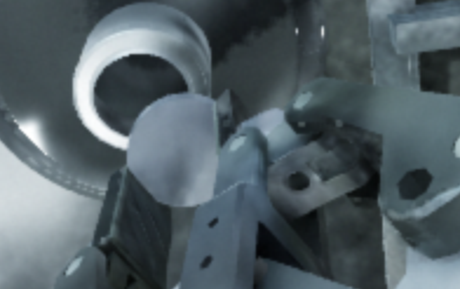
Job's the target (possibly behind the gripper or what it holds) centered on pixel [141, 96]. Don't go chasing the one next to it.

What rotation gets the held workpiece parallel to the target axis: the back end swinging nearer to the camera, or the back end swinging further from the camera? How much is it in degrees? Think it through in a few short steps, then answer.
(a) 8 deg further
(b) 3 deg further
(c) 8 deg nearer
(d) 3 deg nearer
If it were straight, the held workpiece would be seen about 33° from end-on
It's seen about 25° from end-on
Its back end leans 33 - 25 = 8° nearer to the camera, so its leading end points further from the camera
Answer: a

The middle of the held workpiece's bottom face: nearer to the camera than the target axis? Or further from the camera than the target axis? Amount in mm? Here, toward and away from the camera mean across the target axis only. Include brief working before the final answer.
Leading end at [185, 145], target at [141, 96]
Gap along the axis ≈ 11.8 mm
Pushed straight on, it lands at [185, 125]
Its miss has a component of 25.4 px further from the camera
Scale that way ≈ 2.76 px/mm
Offset = 25.4 / 2.76 = 9.2 mm
Answer: 9.2 mm further
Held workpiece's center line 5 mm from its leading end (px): [184, 153]
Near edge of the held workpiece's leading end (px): [191, 92]
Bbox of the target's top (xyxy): [90, 50, 191, 140]
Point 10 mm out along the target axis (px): [138, 111]
